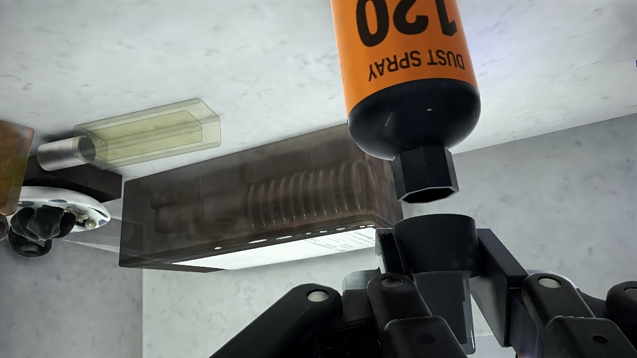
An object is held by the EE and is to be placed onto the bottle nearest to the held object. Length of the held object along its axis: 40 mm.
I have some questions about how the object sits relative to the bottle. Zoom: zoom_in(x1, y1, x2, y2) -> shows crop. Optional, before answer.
zoom_in(340, 120, 530, 310)
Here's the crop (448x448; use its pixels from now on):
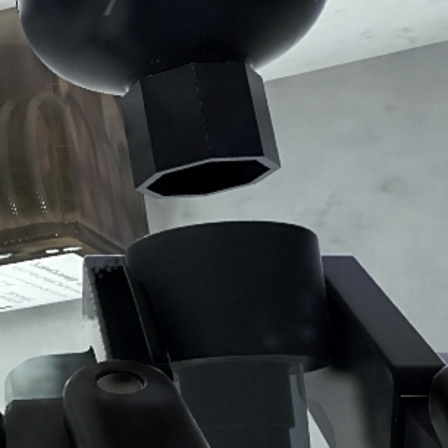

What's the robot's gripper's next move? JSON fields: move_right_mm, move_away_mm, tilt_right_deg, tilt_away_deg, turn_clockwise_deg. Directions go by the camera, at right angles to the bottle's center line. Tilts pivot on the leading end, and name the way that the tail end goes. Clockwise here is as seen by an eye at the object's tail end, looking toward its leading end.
{"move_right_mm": -0.1, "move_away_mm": 4.6, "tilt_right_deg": 5, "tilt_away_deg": 2, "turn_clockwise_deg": 0}
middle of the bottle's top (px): (206, 178)
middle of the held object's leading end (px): (219, 244)
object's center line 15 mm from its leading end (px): (231, 353)
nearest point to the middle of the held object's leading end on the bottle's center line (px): (220, 250)
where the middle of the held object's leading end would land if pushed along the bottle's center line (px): (205, 170)
